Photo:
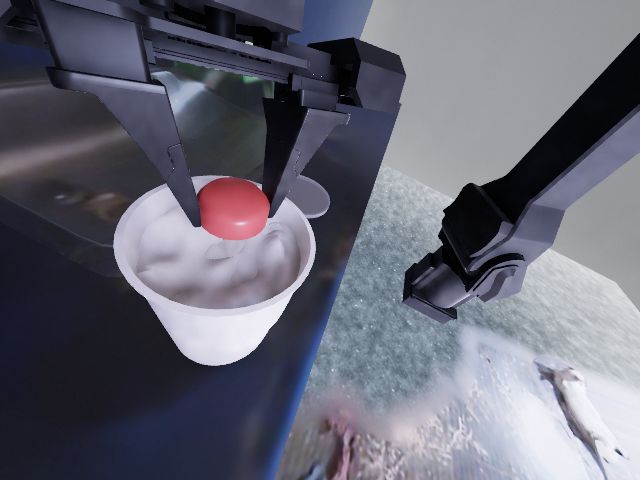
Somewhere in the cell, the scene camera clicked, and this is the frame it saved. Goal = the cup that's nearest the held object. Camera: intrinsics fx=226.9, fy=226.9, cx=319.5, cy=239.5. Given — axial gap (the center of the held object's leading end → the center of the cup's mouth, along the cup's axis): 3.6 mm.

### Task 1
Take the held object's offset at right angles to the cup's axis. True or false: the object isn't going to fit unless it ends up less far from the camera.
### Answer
True
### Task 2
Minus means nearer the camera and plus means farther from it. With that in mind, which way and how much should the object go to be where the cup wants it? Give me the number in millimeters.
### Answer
-9.8 mm
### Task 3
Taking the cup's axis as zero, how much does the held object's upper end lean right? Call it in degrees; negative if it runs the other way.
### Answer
0
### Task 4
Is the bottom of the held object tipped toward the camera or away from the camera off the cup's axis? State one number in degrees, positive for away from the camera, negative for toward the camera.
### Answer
1
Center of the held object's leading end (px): [234, 215]
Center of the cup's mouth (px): [230, 229]
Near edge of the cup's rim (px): [224, 309]
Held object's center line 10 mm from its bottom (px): [234, 203]
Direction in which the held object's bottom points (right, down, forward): [-0.32, 0.63, 0.71]
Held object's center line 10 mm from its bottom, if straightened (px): [235, 203]
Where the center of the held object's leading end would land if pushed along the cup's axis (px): [233, 219]
